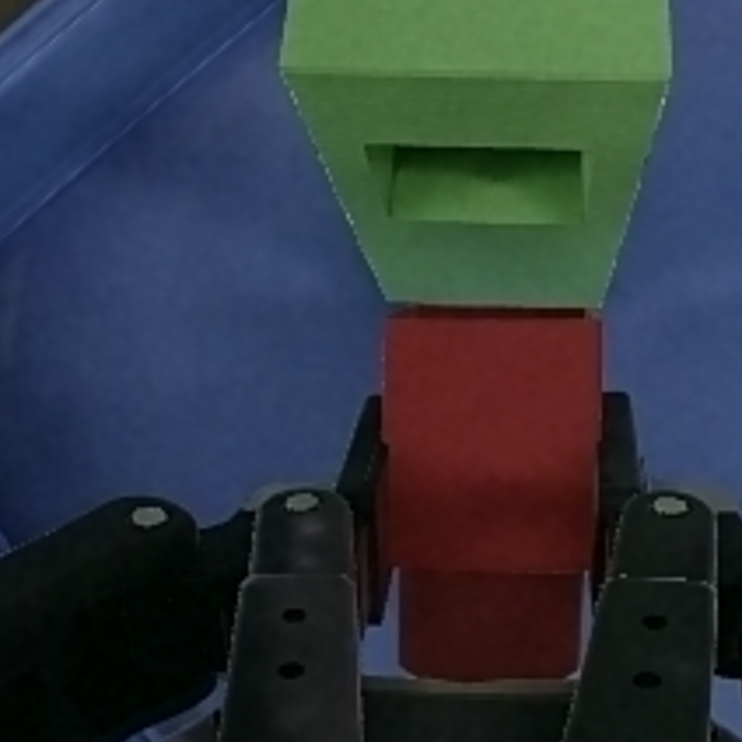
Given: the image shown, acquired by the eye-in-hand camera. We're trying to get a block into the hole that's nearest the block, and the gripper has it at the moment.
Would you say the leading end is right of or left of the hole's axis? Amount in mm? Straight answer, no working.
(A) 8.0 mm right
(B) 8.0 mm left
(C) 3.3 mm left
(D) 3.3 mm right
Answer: D
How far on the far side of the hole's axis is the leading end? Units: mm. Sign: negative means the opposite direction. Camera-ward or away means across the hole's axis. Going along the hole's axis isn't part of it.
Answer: +9.5
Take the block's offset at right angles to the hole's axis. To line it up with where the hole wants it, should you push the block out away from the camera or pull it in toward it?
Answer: Pull in
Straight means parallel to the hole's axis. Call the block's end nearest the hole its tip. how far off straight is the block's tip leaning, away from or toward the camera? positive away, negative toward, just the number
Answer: -17°
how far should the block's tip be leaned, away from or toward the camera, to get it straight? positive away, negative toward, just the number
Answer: +17°
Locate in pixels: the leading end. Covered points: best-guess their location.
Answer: (498, 312)
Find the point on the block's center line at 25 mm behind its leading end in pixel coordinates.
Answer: (494, 466)
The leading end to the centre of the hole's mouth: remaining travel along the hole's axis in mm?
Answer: 17.2 mm
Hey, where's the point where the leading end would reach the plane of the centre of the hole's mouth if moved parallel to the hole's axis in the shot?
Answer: (502, 209)
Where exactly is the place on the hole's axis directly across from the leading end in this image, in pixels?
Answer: (477, 296)
